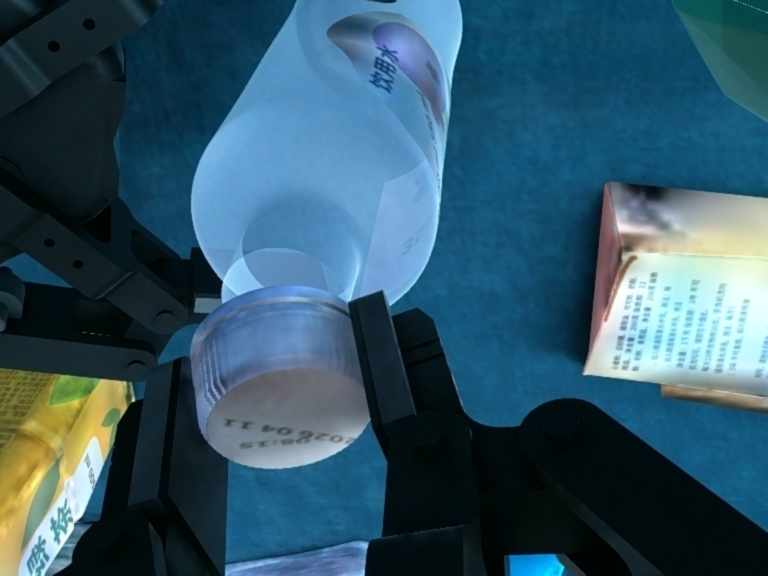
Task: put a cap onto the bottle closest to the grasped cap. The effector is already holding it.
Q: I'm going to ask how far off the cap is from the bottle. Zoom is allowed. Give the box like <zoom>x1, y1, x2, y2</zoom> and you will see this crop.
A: <zoom>70, 190, 340, 460</zoom>
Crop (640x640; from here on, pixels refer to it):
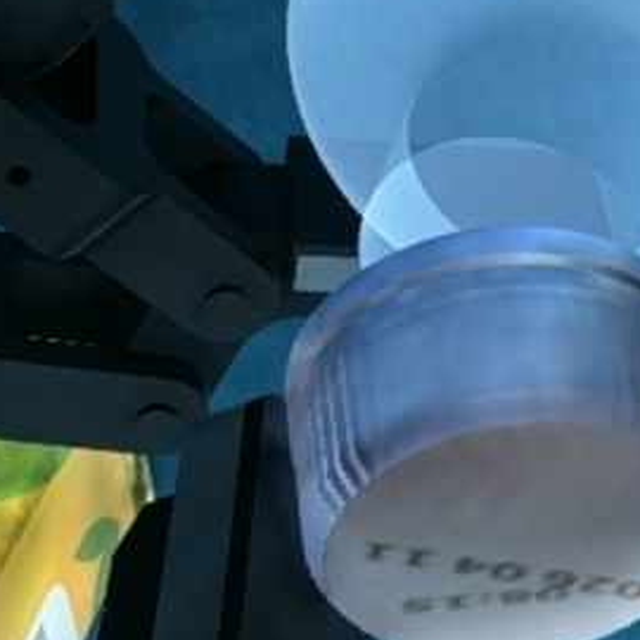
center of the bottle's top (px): (507, 267)
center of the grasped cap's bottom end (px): (494, 369)
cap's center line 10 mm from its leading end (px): (509, 467)
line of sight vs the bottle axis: 36°
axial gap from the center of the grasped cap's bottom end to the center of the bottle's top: 9 mm
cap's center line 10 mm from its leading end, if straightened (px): (467, 446)
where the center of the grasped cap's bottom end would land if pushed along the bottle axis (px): (515, 308)
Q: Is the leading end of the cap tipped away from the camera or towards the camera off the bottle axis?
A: towards
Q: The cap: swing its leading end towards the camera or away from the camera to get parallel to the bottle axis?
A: away
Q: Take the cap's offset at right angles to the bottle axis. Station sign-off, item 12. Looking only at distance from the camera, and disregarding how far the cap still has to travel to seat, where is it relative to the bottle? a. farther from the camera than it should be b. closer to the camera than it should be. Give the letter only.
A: a
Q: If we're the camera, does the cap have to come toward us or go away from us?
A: toward us
